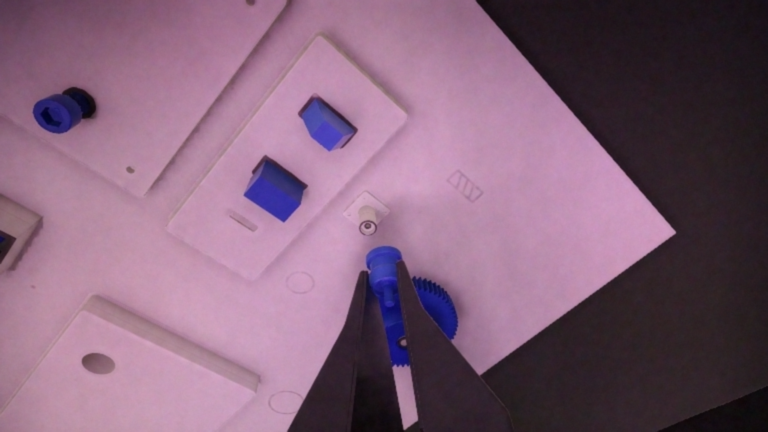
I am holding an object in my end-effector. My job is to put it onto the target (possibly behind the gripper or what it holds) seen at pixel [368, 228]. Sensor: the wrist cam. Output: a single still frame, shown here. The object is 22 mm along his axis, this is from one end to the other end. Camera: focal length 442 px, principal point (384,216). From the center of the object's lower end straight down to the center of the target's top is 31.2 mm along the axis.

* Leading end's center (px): (383,256)
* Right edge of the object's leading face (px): (401,254)
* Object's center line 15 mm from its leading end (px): (387,287)
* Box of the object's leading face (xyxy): [365, 245, 401, 267]
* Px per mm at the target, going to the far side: 1.8
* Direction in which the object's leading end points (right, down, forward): [-0.11, -0.73, 0.67]
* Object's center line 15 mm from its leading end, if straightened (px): (386,279)
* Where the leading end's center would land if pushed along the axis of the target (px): (378,217)
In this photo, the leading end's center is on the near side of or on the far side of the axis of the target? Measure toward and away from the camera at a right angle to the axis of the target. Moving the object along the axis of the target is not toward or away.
Near side
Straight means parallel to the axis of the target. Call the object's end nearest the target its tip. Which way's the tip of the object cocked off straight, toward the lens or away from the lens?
Toward
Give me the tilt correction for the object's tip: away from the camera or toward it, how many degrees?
Away from the camera, 17°
